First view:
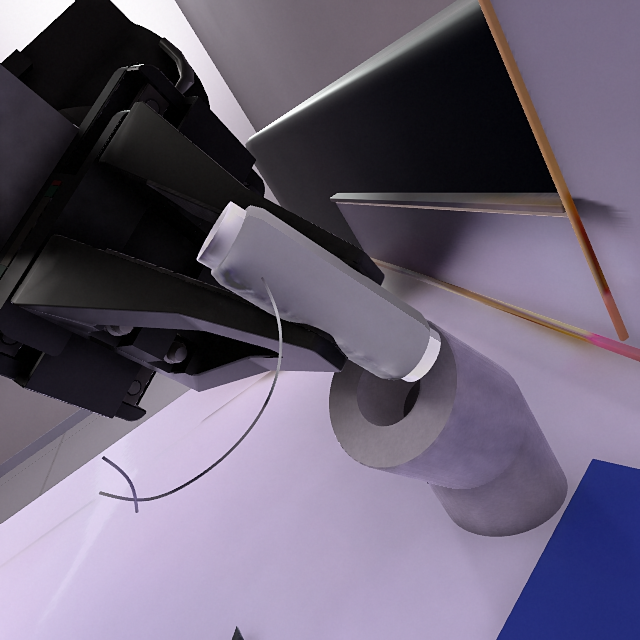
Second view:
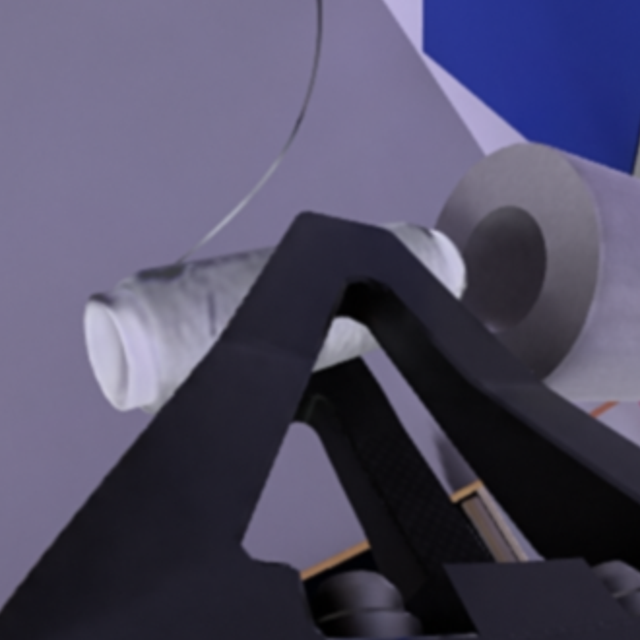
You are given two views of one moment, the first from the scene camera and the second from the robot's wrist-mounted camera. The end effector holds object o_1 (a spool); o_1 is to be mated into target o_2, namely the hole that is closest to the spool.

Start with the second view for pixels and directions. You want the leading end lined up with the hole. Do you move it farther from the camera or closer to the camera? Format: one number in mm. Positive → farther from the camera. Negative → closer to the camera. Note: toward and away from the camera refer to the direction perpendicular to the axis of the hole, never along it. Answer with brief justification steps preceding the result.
The second view: leading end at (433, 271), hole at (500, 268)
The first view: leading end at (420, 356), hole at (387, 387)
Let g be the gap along the axis, d the offset away from the second view's camera, and s the offset downward in the second view
s ≈ 2.5 mm
In the second view it looks 10.8 mm out along the axis: 0.75 g + 0.66 d - 0.01 s = 10.8
In the first view it looks -4.4 mm out along the axis: 0.63 g - 0.59 d + 0.51 s = -4.4
Solving: g = 3.1 mm, d = 12.9 mm
=> -12.9
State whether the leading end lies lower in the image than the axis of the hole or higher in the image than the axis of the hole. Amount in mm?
lower, 2.5 mm
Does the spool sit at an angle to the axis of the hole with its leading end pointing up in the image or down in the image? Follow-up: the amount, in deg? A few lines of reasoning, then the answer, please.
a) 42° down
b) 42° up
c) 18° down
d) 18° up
Leading end at (433, 271)
50 mm back along its center line: (162, 341)
If it were straight, that would be at (141, 209)
The difference has a component of 117.6 px down in the image
At about 7.63 px/mm, that's 117.6 / 7.63 = 15.4 mm
Its tail end leans asin(15.4 / 50) = 18° that way, so its leading end points up in the image
=> d
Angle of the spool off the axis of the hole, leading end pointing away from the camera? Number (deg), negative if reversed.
13
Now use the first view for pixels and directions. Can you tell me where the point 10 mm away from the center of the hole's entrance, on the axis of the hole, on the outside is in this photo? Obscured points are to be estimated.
(363, 377)
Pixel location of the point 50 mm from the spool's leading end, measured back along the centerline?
(246, 249)
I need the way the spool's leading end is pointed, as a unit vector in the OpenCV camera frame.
[0.81, 0.48, 0.33]
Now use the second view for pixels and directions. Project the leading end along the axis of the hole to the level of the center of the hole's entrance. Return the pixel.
(447, 274)
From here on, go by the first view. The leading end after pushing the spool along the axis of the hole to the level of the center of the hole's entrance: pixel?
(427, 359)
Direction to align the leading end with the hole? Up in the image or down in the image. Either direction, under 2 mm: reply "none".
down
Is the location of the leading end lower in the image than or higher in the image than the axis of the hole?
higher
